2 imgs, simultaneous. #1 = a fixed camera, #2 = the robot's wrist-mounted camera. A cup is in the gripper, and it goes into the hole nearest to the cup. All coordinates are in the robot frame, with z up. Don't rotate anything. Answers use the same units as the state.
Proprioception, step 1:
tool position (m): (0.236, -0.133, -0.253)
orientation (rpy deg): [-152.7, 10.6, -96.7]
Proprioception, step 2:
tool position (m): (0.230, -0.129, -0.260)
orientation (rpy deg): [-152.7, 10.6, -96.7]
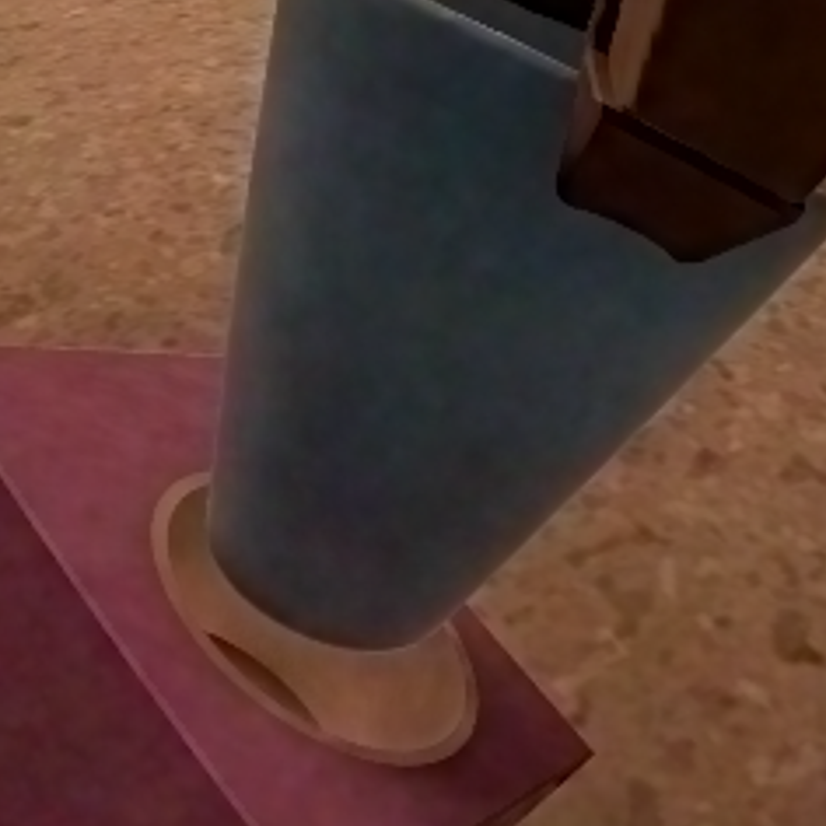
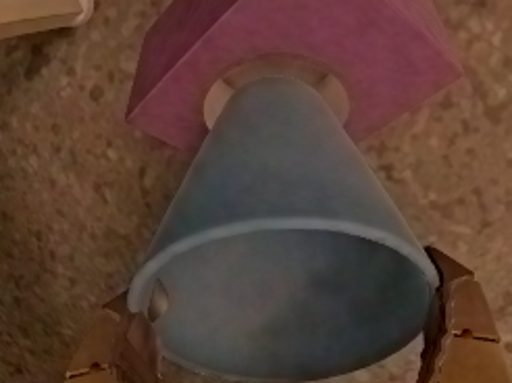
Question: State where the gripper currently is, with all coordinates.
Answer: (0.230, -0.129, -0.260)
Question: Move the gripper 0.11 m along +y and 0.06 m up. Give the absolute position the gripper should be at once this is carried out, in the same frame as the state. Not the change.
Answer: (0.230, -0.019, -0.200)
